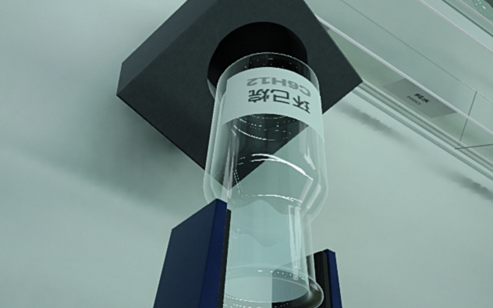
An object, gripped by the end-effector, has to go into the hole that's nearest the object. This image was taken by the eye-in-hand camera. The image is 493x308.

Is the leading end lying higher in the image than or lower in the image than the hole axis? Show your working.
Leading end at [267, 90], hole at [259, 74]
Gap along the axis ≈ 12.1 mm
Pushed straight in, it lands at [261, 80]
Its miss has a component of 6.4 px down in the image
Scale that way ≈ 2.06 px/mm
Offset = 6.4 / 2.06 = 3.1 mm
So: lower
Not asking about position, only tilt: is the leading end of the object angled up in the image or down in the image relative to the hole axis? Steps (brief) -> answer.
Leading end at [267, 90]
50 mm back along its center line: [264, 186]
If it were straight, that would be at [305, 148]
The difference has a component of 42.8 px down in the image
At about 2.44 px/mm, that's 42.8 / 2.44 = 17.5 mm
Its tail end leans asin(17.5 / 50) = 20° that way, so its leading end points up in the image
So: up
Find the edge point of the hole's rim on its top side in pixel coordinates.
[260, 21]
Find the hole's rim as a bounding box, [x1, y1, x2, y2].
[207, 21, 307, 120]
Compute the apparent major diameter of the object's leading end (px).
100 px
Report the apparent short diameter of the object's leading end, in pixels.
73 px
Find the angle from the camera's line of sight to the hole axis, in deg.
25°
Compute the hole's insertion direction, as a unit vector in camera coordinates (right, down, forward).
[-0.17, -0.48, 0.86]
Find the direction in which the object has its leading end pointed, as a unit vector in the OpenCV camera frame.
[0.08, -0.76, 0.65]
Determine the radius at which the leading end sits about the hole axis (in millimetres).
3.3 mm
